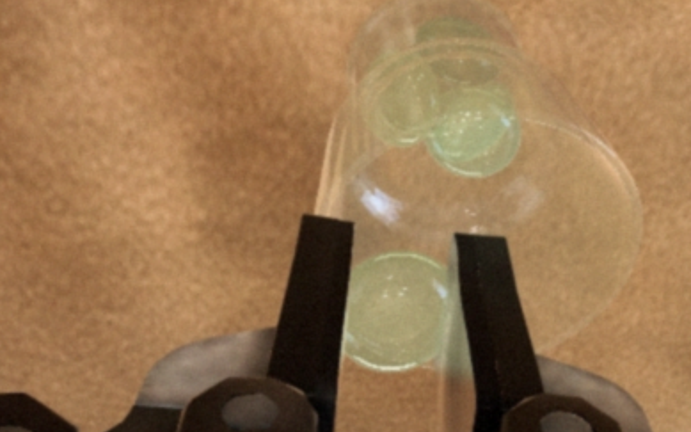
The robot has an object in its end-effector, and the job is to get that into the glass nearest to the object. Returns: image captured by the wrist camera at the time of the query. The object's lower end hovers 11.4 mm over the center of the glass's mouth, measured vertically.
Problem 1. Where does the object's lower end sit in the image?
[394, 299]

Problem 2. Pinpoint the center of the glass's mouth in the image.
[479, 255]

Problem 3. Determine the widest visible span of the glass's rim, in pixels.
318 px

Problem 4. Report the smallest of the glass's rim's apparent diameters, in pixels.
238 px

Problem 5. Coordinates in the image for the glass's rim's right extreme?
[634, 227]

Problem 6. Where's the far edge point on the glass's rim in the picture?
[494, 361]

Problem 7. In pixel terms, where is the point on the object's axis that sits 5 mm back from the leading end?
[396, 318]

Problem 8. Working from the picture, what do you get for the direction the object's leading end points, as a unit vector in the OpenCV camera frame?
[-0.12, -0.50, 0.86]

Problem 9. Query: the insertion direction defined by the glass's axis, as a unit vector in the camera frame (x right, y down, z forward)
[-0.14, -0.65, 0.75]

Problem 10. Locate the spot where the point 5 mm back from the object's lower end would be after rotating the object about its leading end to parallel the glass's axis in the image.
[397, 324]

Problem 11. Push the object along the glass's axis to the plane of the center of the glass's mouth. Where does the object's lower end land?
[388, 247]

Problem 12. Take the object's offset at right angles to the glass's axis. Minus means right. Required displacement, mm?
-13 mm

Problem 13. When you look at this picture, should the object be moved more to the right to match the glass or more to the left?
right

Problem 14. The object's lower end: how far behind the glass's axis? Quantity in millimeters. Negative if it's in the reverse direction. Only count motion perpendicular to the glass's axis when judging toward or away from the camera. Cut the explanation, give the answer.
-5

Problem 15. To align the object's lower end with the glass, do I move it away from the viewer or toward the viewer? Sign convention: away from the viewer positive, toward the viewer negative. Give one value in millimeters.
+5

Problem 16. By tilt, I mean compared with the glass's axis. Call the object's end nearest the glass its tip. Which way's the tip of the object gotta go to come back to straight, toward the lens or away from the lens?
Toward
